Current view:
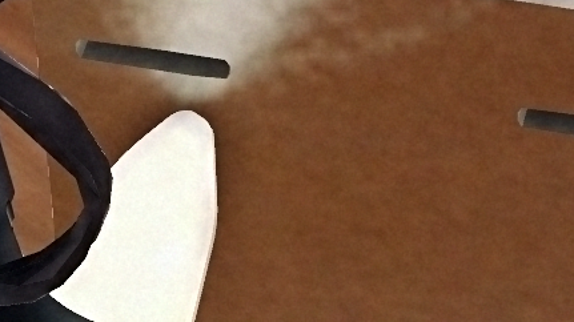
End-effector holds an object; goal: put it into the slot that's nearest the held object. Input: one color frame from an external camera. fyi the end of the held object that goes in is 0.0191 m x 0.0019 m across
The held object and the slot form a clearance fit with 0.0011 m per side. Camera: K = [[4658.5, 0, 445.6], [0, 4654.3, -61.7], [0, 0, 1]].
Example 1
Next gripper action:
Twist the object 21 degrees clockwise, as seen from its back end. Shift the object 6.7 mm left and 5.4 mm towards the camera. Then push it straight in.
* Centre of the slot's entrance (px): [152, 59]
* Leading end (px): [187, 112]
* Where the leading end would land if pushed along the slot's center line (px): [190, 102]
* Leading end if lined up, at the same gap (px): [149, 68]
